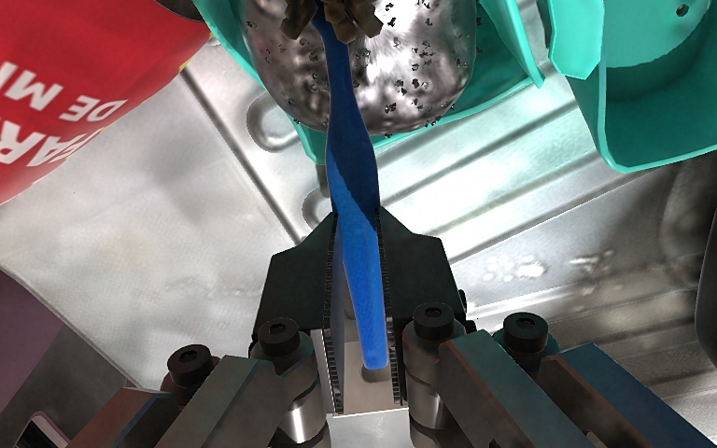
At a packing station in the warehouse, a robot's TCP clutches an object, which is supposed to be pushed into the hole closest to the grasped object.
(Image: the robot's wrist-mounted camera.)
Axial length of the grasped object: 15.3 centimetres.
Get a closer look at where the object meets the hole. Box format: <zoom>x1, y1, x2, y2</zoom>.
<zoom>320, 310, 440, 430</zoom>
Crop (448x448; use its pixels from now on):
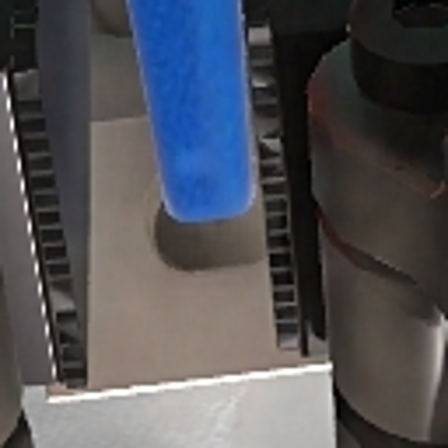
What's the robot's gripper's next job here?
Tilt the object's back end 3° right and 26° down in the image, pivoting on its leading end. Then guide it straight in.
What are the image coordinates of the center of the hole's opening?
(215, 213)
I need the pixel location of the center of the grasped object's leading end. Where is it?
(210, 203)
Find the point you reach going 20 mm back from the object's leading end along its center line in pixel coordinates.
(194, 89)
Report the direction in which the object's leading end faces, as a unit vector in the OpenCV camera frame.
[0.10, 0.71, 0.69]
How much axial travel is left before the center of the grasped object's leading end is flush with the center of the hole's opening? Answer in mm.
Hard to tell when looking along the axis: roughly 6 to 29 mm. A look from the side would settle it.
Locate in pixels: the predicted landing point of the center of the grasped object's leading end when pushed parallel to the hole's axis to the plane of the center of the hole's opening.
(213, 220)
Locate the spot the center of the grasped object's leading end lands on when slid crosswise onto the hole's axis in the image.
(212, 196)
